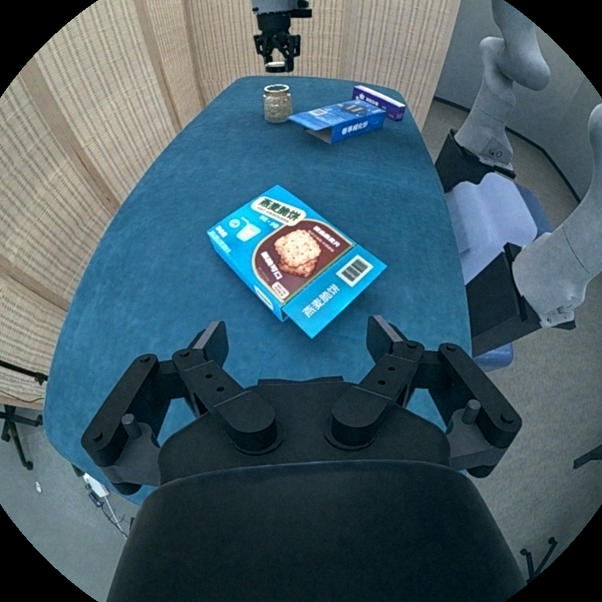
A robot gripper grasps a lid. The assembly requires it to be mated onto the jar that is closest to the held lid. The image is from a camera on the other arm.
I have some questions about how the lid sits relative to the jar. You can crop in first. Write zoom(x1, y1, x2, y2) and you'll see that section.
zoom(230, 10, 330, 110)
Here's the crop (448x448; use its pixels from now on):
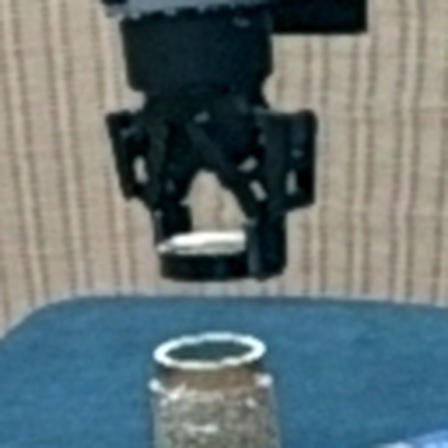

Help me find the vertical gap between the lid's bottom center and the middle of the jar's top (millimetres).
52.1

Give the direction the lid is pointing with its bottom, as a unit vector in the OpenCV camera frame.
[-0.02, 0.41, 0.91]

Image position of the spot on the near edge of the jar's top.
(209, 365)

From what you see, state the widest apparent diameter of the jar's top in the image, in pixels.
106

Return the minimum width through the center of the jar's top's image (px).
28

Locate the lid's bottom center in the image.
(218, 270)

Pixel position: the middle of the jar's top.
(209, 350)

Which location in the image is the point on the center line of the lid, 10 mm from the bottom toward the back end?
(217, 255)

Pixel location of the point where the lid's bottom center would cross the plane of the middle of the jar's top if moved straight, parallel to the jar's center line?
(221, 348)
